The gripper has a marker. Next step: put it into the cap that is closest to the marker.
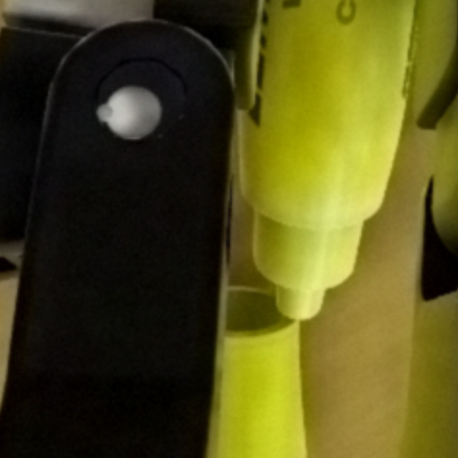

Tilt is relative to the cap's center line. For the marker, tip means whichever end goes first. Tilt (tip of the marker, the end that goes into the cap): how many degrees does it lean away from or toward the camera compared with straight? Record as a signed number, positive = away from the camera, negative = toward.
15.5°
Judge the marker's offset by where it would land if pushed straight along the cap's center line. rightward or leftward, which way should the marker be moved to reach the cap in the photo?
leftward
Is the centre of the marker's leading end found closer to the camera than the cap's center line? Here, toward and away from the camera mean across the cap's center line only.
Yes
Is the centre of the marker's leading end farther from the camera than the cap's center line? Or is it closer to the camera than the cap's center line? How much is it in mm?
Closer, 3.4 mm
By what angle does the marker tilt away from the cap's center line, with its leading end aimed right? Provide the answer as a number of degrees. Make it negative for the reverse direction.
-3.2
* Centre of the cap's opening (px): [235, 309]
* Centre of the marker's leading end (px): [296, 318]
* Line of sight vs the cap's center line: 65.6 degrees
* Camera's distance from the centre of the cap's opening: 12.7 cm
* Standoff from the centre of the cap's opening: 0.6 mm
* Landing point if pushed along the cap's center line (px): [296, 322]
